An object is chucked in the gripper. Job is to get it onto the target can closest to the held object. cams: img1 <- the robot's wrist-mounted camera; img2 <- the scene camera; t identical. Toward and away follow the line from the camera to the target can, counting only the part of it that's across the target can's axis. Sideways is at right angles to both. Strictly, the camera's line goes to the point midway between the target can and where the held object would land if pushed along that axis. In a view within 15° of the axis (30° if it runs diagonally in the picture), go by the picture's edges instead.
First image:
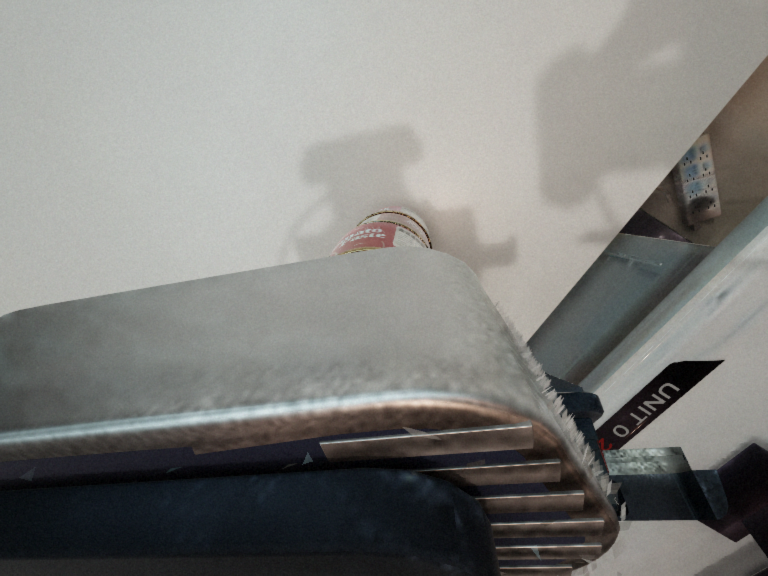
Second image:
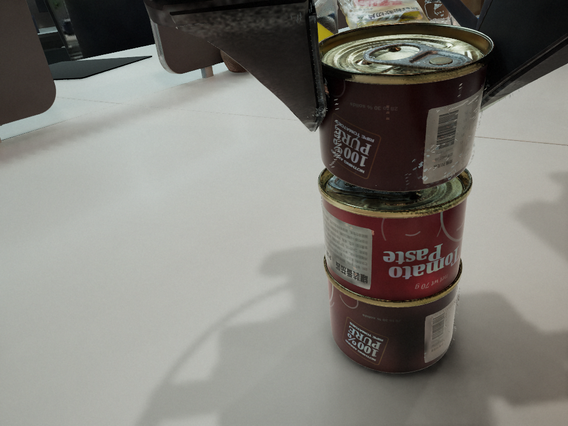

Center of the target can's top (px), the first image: (382, 272)
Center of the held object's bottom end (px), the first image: (382, 270)
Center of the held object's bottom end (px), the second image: (394, 155)
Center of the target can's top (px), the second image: (391, 175)
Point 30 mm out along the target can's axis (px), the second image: (393, 92)
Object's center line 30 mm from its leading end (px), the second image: (399, 73)
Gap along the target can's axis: 0.007 m
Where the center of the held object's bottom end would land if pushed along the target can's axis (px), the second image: (393, 172)
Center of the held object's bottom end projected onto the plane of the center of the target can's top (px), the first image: (384, 266)

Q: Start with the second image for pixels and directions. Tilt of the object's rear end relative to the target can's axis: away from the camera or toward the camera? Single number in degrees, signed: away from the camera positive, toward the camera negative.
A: -8

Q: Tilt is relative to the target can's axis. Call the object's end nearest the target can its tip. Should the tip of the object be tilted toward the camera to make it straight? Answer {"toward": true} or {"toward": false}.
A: {"toward": true}

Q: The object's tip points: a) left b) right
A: a

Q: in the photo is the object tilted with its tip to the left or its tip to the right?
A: left

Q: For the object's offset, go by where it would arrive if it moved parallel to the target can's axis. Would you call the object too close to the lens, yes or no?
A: No

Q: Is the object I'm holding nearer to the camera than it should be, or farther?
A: It's farther than it should be.
